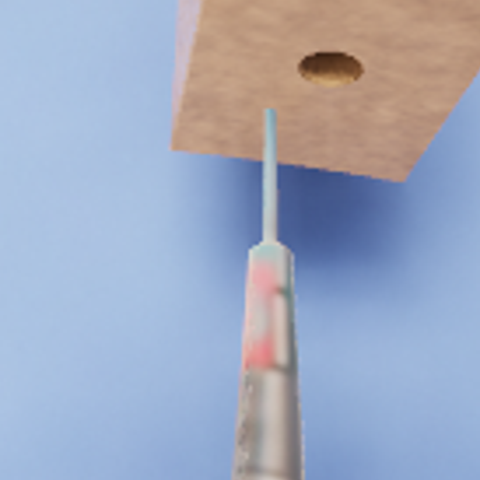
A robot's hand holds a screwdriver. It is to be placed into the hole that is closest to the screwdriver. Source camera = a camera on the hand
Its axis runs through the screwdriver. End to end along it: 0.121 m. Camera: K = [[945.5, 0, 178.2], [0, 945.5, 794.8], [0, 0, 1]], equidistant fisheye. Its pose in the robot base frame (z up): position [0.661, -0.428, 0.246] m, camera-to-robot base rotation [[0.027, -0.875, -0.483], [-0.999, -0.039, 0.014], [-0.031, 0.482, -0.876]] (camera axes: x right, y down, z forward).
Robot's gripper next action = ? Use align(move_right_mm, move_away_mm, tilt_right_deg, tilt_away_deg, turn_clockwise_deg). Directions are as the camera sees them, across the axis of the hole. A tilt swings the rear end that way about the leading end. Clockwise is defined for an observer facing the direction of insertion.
align(6.8, -7.5, 0, -5, 0)
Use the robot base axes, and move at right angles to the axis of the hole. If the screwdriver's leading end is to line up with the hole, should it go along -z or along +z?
+z
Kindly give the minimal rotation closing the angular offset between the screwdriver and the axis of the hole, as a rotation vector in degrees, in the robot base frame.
[0, 5, -1]
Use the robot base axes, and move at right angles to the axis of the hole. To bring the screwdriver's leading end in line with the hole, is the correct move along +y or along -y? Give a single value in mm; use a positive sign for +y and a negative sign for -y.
-6.0
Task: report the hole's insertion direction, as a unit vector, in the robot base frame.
[0.91, 0.00, -0.41]
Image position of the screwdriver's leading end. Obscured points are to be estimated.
(270, 110)
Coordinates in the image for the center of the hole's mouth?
(330, 68)
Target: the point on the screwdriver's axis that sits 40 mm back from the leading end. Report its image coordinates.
(269, 427)
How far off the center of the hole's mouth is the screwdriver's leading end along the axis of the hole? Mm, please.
0.8 mm
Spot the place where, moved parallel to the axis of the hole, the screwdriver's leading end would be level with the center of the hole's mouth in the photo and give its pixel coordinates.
(270, 106)
